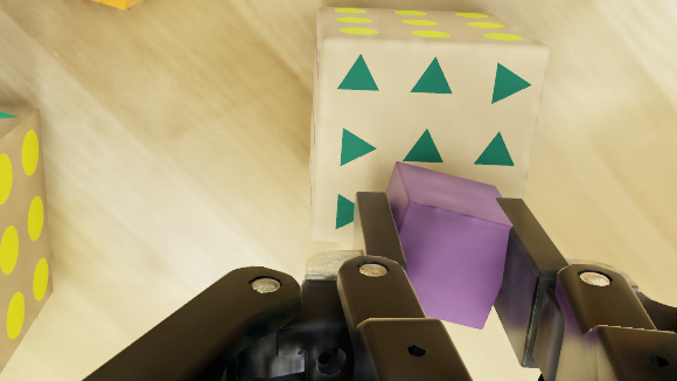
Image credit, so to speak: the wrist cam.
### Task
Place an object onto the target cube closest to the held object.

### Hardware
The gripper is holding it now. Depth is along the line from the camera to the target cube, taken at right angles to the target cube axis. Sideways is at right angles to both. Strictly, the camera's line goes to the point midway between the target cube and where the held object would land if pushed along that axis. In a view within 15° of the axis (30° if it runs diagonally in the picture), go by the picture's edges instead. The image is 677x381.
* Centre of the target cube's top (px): [424, 150]
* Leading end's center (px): [429, 219]
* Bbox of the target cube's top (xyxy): [310, 37, 552, 252]
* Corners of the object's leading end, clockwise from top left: [395, 159], [496, 185], [460, 276], [364, 252]
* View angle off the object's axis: 26 degrees
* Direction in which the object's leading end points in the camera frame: [0.05, -0.37, 0.93]
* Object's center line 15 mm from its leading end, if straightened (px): [439, 247]
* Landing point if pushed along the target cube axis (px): [424, 208]
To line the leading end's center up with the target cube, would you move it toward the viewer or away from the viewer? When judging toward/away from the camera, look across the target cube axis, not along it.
Toward
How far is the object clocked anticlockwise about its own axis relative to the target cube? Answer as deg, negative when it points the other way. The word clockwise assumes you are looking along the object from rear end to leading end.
-12
